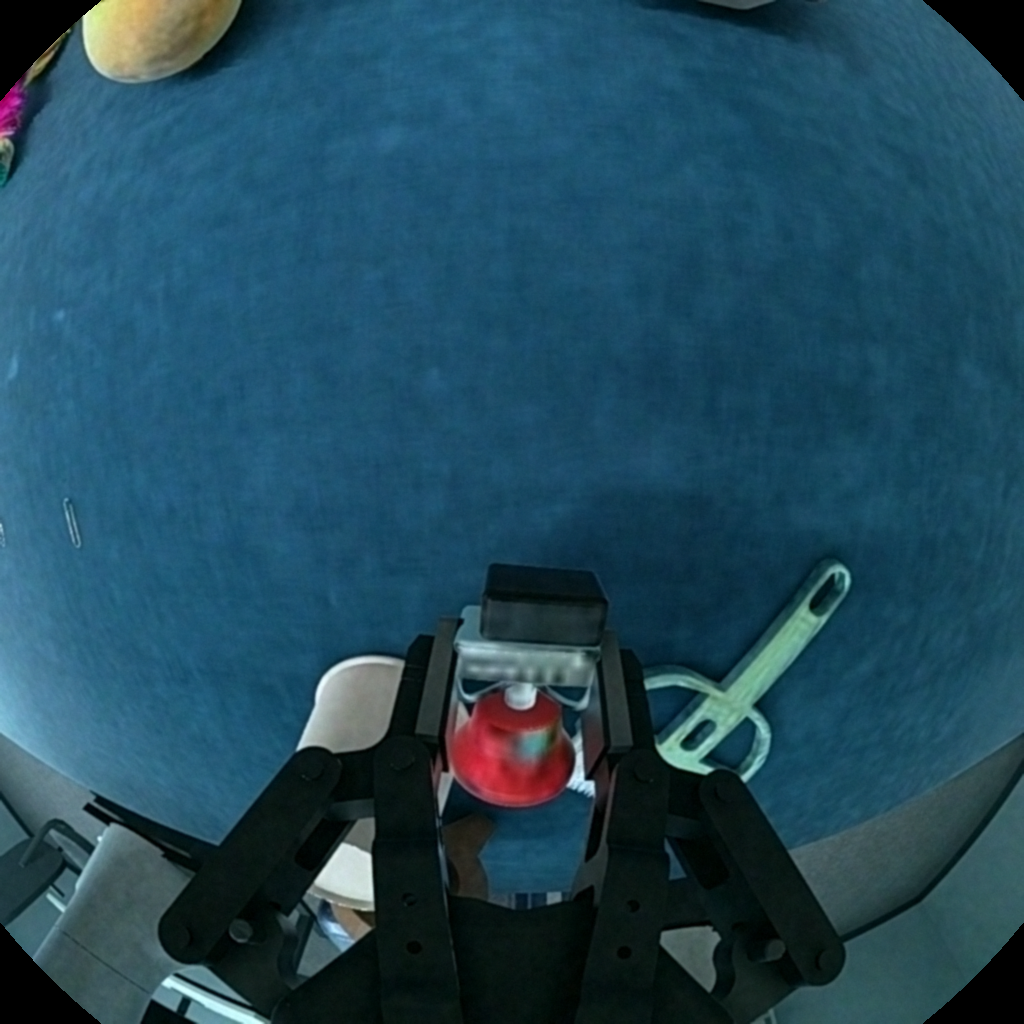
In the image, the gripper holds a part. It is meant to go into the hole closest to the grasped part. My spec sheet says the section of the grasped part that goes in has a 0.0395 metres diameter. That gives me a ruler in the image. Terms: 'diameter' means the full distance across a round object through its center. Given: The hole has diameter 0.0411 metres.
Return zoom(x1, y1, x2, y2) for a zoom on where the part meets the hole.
zoom(270, 514, 780, 1024)
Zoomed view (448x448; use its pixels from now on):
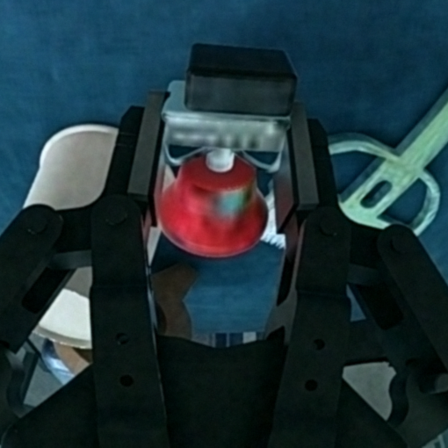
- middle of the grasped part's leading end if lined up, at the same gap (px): (191, 212)
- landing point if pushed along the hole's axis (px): (143, 323)
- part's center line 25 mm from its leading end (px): (218, 166)
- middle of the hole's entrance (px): (127, 318)
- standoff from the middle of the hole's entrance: 94 mm
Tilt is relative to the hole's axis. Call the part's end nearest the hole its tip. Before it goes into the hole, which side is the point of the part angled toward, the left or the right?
It's angled toward the right.
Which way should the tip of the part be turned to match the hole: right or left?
Left
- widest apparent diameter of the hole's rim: 81 px
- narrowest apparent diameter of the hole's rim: 64 px
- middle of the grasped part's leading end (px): (212, 218)
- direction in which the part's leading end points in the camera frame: [-0.09, 0.97, 0.23]
